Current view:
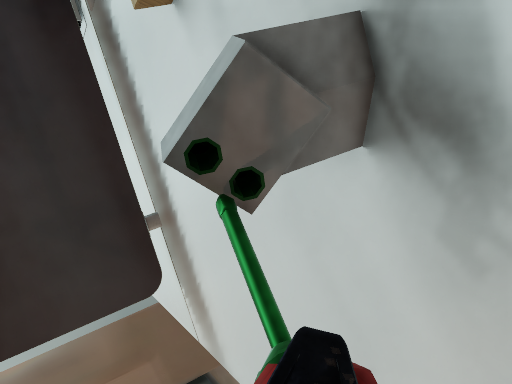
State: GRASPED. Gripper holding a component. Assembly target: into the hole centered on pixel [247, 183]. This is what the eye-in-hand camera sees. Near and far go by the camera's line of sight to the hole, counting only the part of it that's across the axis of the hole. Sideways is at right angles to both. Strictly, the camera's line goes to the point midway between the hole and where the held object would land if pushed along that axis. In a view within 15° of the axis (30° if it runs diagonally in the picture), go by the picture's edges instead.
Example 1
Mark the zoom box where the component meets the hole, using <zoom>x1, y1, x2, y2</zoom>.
<zoom>150, 120, 310, 280</zoom>
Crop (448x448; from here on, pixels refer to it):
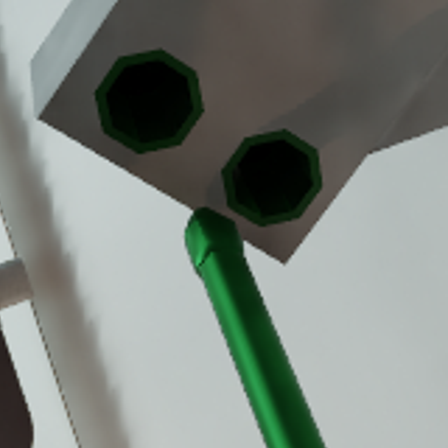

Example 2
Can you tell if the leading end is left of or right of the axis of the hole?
Left

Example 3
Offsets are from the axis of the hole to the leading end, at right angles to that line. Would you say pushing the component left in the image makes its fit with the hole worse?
Yes

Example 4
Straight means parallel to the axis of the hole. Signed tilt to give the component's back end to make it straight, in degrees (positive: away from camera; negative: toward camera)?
-22°
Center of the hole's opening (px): (272, 178)
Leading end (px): (201, 214)
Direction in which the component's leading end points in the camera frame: [-0.32, -0.66, 0.68]
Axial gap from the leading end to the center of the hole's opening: 1.9 mm
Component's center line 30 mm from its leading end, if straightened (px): (248, 336)
